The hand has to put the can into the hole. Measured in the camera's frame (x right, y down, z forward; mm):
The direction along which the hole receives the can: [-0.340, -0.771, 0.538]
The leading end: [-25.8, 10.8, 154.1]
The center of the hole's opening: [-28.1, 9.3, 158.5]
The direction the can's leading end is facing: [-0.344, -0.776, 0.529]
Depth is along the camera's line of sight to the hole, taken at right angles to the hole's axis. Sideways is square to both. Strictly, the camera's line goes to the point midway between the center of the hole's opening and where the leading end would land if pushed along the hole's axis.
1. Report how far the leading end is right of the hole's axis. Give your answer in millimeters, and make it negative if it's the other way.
1.0

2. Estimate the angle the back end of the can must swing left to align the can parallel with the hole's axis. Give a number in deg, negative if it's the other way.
0

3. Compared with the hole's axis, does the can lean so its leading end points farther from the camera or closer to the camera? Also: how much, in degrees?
1° closer

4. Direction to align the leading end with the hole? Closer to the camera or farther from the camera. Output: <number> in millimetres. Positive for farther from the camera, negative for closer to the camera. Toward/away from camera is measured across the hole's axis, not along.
2.7
